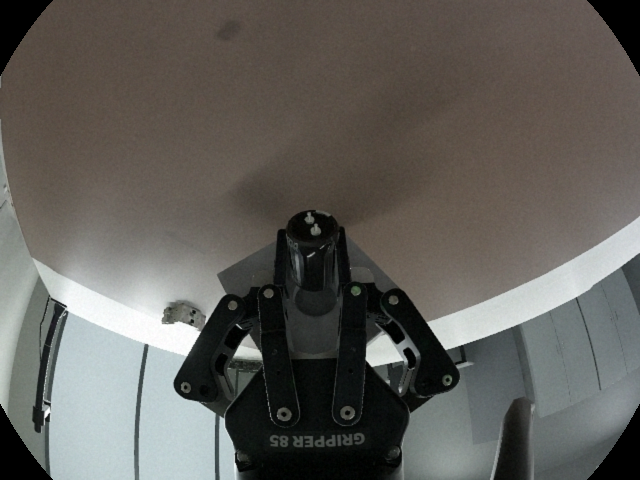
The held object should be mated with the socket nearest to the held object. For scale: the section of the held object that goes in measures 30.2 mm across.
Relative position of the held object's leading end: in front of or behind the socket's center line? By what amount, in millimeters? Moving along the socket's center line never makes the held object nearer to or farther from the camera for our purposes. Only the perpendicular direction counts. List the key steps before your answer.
Leading end at (314, 274), socket at (315, 295)
Gap along the axis ≈ 11.2 mm
Pushed straight in, it lands at (314, 281)
Its miss has a component of 14.0 px away from the viewer
Scale that way ≈ 1.26 px/mm
Offset = 14.0 / 1.26 = 11.1 mm
So: Behind, 11.1 mm
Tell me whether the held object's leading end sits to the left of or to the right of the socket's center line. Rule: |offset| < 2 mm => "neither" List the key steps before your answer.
Leading end at (314, 274), socket at (315, 295)
Gap along the axis ≈ 11.2 mm
Pushed straight in, it lands at (314, 281)
Its miss has a component of 0.2 px to the left
Scale that way ≈ 1.41 px/mm
Offset = 0.2 / 1.41 = 0.1 mm
So: neither
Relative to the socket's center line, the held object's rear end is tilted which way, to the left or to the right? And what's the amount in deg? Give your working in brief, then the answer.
Leading end at (314, 274)
30 mm back along its center line: (313, 243)
If it were straight, that would be at (313, 249)
The difference has a component of 0.4 px to the right
At about 1.71 px/mm, that's 0.4 / 1.71 = 0.2 mm
Its rear end leans asin(0.2 / 30) = 0° that way
So: 0 deg
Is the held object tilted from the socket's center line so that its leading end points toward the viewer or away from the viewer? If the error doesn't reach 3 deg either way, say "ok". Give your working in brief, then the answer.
Leading end at (314, 274)
30 mm back along its center line: (313, 243)
If it were straight, that would be at (313, 249)
The difference has a component of 6.6 px away from the viewer
At about 1.39 px/mm, that's 6.6 / 1.39 = 4.7 mm
Its rear end leans asin(4.7 / 30) = 9° that way, so its leading end points toward the viewer
So: Toward
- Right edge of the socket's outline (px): (337, 294)
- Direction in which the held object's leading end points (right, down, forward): [0.00, 0.72, 0.70]
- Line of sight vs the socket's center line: 24 deg
